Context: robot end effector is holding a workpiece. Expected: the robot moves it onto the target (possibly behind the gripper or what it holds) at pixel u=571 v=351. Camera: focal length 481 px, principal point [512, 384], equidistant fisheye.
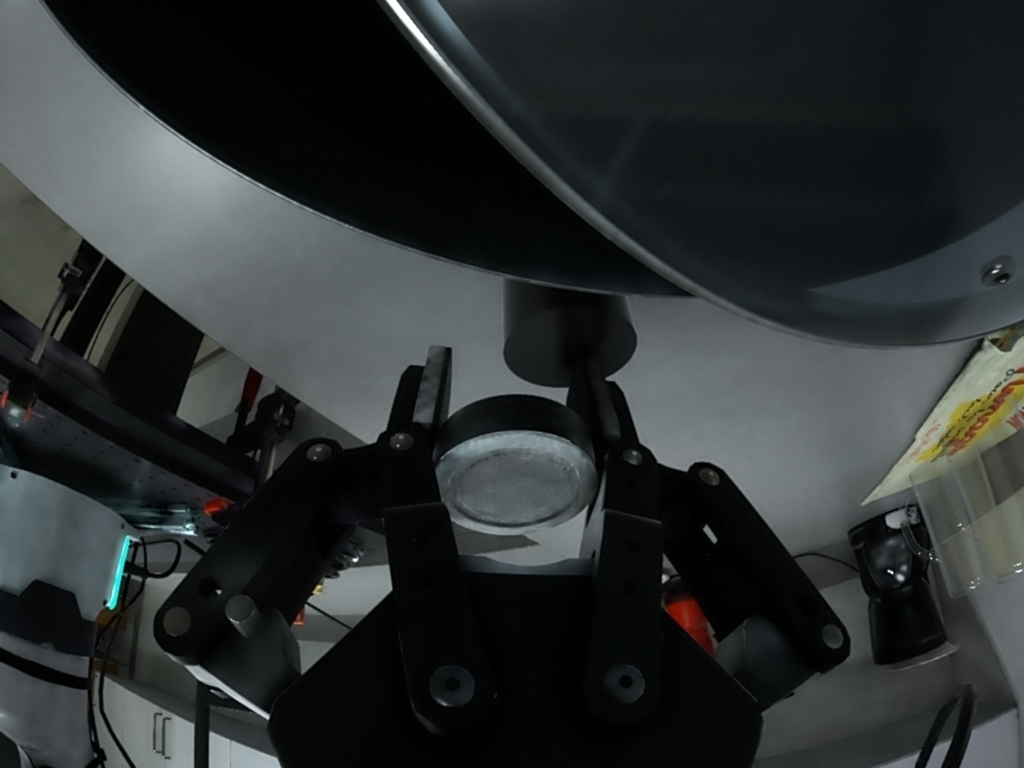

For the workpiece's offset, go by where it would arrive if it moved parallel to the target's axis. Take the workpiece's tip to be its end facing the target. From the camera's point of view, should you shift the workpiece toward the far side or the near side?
The far side

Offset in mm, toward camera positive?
3.3 mm

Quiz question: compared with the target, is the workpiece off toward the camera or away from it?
Toward it

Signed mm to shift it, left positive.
-18.7 mm

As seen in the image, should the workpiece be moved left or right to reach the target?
Right

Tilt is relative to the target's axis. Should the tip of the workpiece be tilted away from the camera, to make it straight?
No

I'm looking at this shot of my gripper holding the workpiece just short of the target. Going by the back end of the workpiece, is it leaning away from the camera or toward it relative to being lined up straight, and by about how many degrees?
Toward the camera, 15.4°
